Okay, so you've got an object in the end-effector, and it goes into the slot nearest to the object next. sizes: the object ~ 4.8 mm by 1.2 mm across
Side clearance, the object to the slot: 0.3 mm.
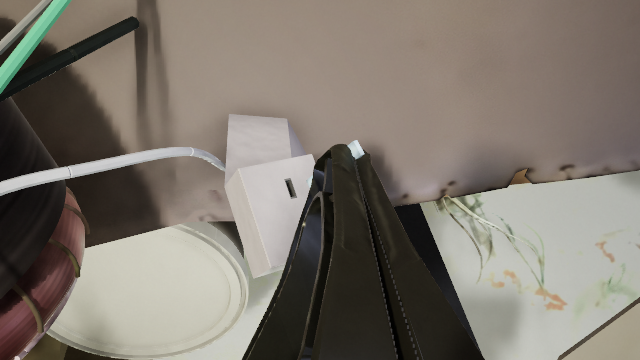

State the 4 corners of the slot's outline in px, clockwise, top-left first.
[285, 180], [290, 179], [296, 195], [290, 197]
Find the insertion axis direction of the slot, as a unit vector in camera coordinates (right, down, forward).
[-0.40, 0.34, 0.85]
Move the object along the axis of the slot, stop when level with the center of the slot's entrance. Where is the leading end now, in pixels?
[307, 189]
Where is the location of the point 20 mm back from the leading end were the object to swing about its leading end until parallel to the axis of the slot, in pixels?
[339, 162]
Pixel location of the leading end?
[310, 186]
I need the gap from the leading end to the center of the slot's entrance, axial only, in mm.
2.7
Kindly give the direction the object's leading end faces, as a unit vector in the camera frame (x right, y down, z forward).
[-0.40, 0.33, 0.85]
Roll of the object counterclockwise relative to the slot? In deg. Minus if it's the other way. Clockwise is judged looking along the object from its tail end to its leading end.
+7
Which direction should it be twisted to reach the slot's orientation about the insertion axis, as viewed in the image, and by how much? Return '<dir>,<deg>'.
clockwise,7
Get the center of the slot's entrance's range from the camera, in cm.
15.4 cm
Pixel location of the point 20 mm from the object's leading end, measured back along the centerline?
[339, 163]
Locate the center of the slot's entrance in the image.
[290, 188]
